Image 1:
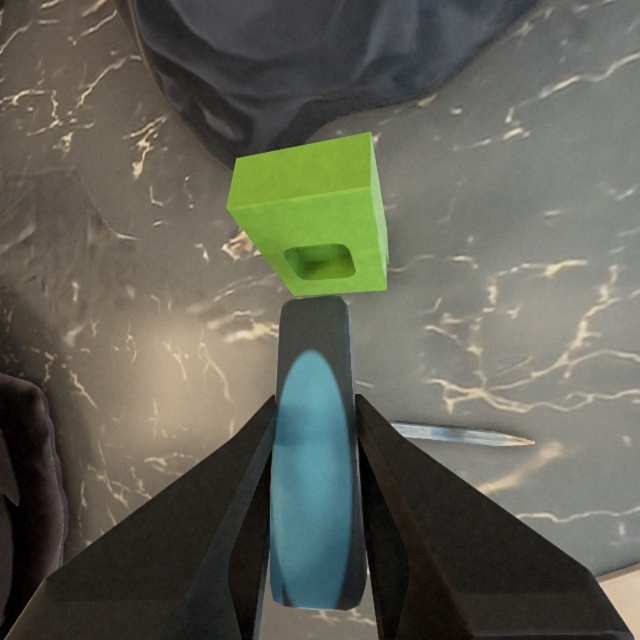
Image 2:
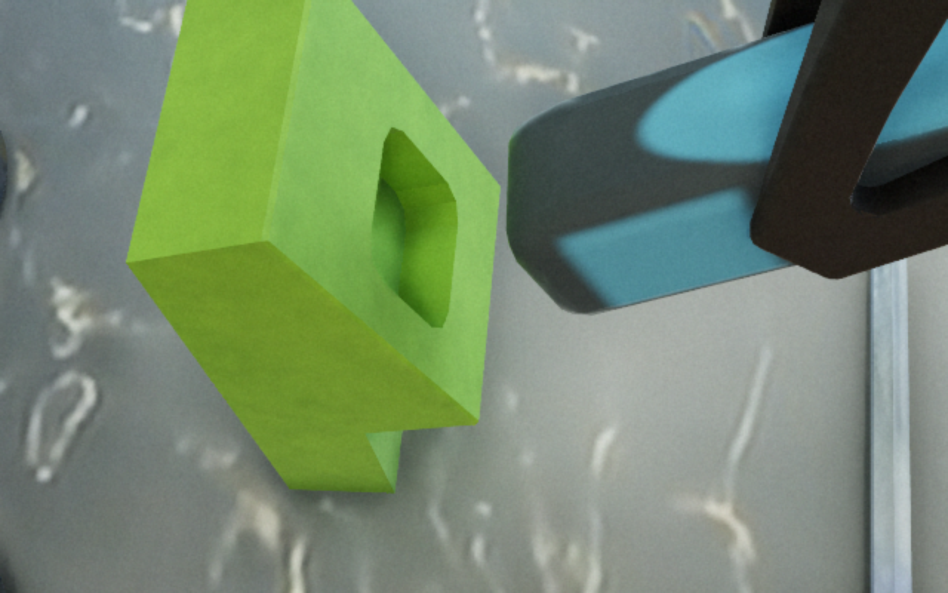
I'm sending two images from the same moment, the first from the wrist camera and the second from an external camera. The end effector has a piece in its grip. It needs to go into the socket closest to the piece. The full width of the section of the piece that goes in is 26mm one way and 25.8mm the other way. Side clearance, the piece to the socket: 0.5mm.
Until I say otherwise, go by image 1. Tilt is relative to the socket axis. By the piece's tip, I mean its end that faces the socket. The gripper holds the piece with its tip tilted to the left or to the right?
The tip is tilted to the left.
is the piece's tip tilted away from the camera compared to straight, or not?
yes
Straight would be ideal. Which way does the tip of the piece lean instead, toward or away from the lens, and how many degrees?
Away from the lens, 6°
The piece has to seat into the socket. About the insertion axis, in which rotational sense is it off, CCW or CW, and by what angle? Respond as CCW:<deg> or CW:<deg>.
CW:4
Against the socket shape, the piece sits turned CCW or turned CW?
CW
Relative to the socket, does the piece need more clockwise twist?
No.
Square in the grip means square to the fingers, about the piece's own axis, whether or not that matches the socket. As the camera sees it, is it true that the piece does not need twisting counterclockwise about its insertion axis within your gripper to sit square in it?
Yes
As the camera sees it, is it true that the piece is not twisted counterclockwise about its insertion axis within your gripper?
No
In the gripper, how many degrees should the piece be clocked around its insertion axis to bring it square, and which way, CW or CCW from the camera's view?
12° CW
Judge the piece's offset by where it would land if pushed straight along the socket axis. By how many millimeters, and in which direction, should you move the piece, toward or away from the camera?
2 mm toward the camera
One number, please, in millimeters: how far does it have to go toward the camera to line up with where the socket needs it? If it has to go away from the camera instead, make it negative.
+2 mm
